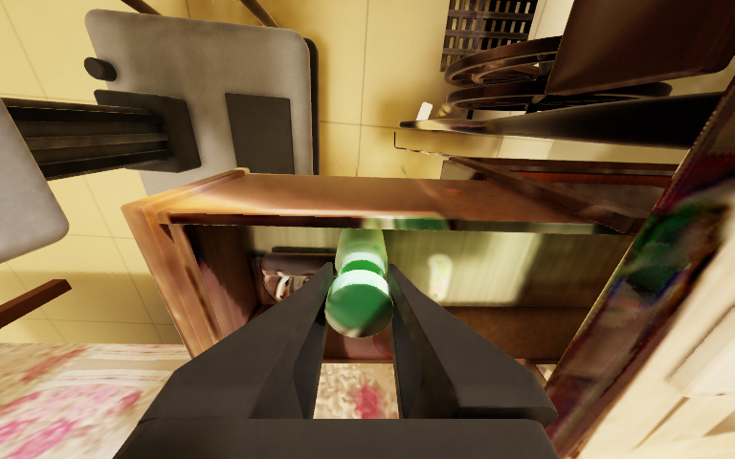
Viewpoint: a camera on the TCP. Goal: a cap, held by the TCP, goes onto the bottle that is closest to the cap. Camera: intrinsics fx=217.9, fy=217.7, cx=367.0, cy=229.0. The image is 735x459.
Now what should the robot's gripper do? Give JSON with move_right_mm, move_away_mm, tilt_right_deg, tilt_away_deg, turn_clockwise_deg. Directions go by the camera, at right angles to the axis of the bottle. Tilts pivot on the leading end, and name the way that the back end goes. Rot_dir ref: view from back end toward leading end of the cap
{"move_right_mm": 0.6, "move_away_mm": -2.0, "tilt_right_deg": 0, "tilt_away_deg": 4, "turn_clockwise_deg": 0}
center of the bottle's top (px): [361, 278]
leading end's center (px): [359, 296]
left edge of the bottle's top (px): [336, 278]
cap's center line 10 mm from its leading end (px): [359, 311]
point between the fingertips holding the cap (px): [360, 271]
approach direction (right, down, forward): [-0.02, -0.43, 0.90]

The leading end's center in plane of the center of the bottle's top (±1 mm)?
no
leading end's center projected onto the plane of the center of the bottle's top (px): [360, 282]
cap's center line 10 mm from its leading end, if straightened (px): [359, 312]
